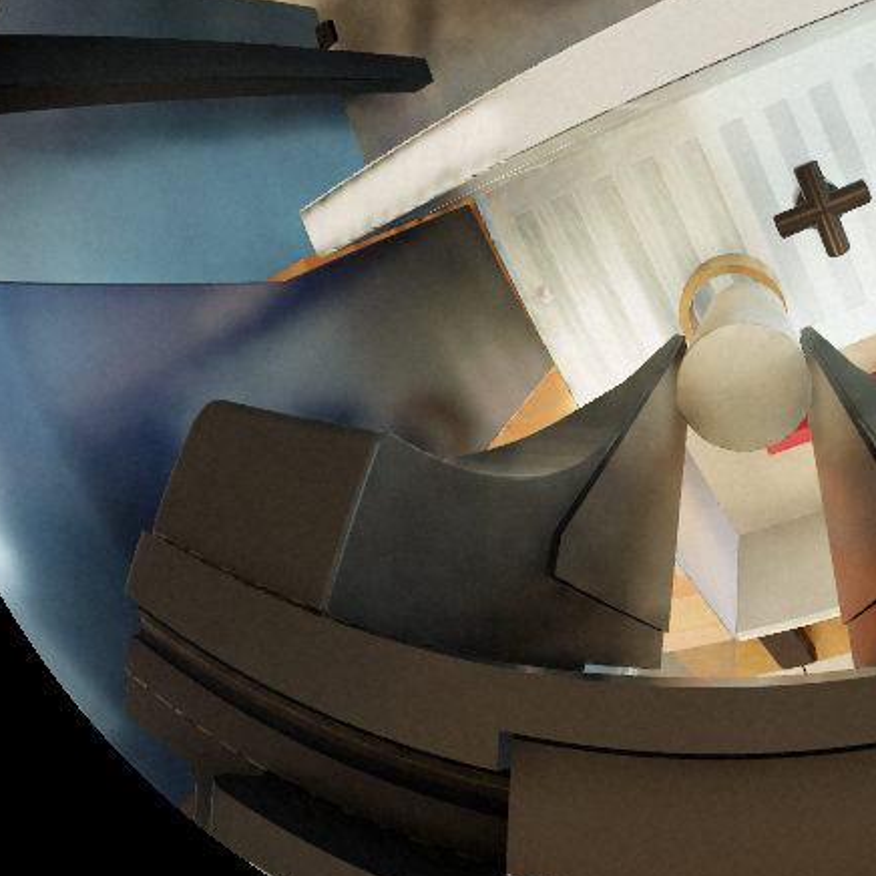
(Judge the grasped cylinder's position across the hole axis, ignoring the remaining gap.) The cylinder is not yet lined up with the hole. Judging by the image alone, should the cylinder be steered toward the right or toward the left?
Toward the left

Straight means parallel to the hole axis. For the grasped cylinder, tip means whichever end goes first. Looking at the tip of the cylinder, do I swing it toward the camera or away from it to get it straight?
Toward

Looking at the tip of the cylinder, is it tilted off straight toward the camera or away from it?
Away
